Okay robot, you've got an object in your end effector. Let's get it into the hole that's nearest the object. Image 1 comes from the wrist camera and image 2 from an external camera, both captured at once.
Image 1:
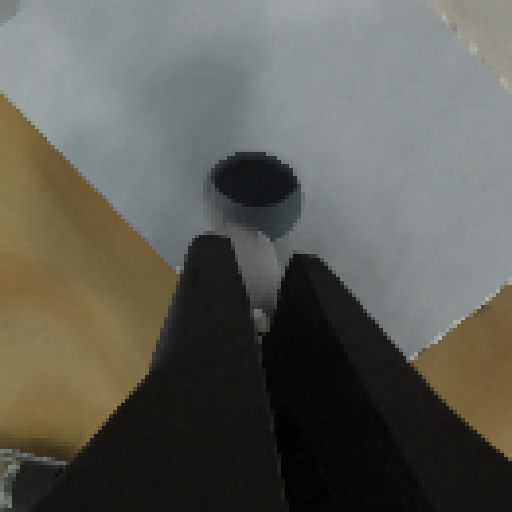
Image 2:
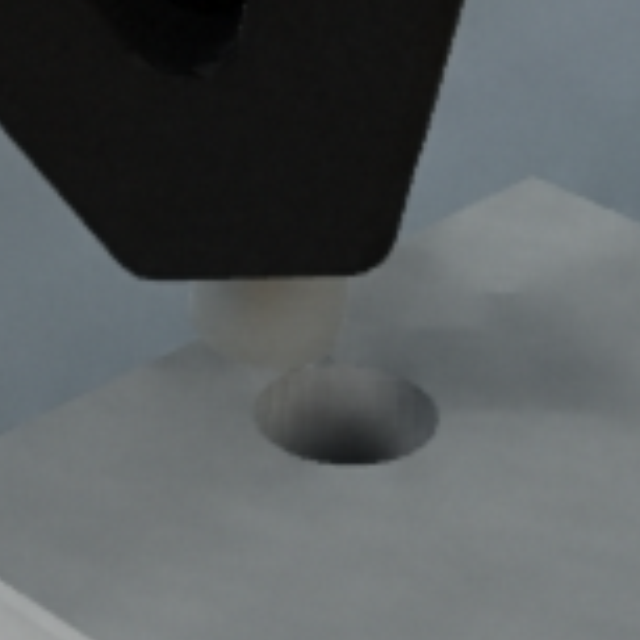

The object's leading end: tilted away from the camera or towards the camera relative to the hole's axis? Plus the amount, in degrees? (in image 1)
8 degrees away
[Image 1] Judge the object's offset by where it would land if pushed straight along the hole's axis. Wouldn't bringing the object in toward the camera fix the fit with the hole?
Yes
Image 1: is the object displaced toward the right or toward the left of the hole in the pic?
toward the left
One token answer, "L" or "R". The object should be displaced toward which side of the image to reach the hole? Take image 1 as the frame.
R
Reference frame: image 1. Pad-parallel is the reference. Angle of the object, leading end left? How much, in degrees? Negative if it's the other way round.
3
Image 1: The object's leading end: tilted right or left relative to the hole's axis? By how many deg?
11 degrees left
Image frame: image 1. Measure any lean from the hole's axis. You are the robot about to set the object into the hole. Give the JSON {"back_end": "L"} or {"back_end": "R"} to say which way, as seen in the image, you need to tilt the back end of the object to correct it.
{"back_end": "L"}
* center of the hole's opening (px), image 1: (252, 198)
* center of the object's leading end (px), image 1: (233, 264)
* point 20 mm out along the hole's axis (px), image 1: (242, 295)
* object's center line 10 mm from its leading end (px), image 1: (248, 302)
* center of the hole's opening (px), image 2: (346, 413)
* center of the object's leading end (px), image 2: (265, 316)
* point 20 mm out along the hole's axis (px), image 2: (362, 93)
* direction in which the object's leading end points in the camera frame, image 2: [-0.18, 0.80, 0.57]
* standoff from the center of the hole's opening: 5.4 mm
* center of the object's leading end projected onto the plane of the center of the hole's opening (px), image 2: (262, 398)
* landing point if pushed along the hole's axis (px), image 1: (236, 239)
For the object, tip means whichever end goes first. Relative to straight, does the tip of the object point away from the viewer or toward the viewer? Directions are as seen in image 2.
away
